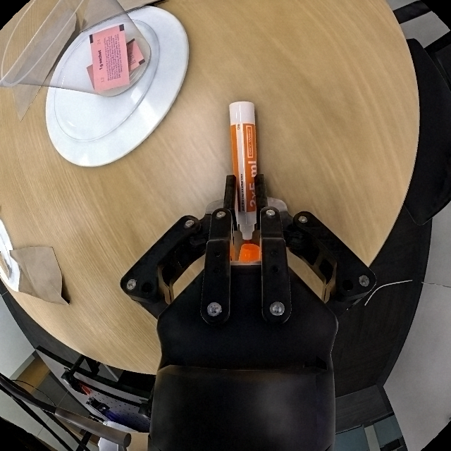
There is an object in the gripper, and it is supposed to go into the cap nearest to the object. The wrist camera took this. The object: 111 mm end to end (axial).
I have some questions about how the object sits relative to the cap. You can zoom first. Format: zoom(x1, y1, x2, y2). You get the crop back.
zoom(200, 160, 300, 260)
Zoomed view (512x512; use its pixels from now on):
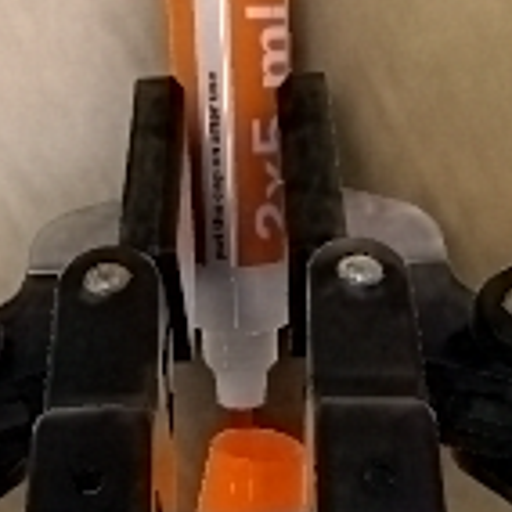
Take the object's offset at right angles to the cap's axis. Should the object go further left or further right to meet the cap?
right
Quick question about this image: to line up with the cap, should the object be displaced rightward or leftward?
It should be displaced rightward.
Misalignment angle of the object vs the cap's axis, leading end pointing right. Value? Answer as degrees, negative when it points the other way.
6
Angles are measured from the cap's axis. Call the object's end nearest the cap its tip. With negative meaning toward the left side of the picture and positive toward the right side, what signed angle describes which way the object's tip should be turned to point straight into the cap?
-6°
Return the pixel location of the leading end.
x=242, y=433
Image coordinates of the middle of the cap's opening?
x=258, y=445
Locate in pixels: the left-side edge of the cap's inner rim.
x=218, y=441
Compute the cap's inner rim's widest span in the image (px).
80 px
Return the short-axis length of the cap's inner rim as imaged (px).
30 px
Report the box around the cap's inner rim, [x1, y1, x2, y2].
[219, 429, 298, 461]
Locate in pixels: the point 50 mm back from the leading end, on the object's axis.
x=233, y=118
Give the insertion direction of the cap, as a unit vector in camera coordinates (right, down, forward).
[-0.06, 0.95, 0.29]
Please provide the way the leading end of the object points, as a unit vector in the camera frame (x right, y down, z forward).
[0.05, 0.96, 0.29]
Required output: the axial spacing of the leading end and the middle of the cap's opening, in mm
1.7 mm
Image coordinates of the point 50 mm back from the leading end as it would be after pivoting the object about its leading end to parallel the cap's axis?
x=270, y=119
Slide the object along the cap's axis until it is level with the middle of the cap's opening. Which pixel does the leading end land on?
x=241, y=443
